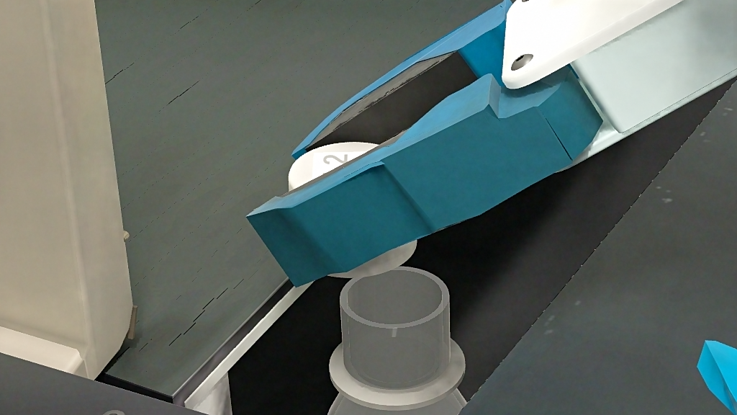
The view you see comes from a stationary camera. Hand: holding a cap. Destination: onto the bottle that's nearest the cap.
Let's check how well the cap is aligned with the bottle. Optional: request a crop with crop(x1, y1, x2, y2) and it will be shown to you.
crop(210, 95, 530, 415)
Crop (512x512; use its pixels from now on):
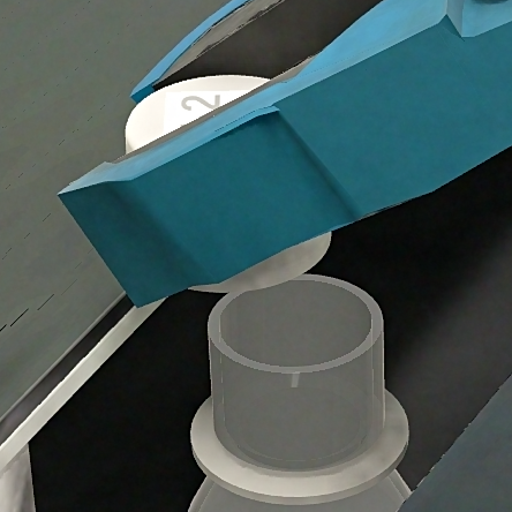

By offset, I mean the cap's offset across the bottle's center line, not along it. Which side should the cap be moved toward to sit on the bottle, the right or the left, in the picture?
right

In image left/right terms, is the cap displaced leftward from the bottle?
Yes

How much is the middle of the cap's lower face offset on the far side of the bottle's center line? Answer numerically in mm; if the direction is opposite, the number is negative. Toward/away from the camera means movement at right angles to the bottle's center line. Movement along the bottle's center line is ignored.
18.8

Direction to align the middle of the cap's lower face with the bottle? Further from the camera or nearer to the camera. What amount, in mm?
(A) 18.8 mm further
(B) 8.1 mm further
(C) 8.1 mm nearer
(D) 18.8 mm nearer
D

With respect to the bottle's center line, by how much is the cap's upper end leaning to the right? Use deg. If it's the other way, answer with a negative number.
1
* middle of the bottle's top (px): (295, 322)
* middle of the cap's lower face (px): (229, 235)
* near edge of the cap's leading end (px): (231, 292)
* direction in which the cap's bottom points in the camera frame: [0.03, 0.85, 0.52]
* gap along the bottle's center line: 9.1 mm
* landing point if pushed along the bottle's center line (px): (231, 273)
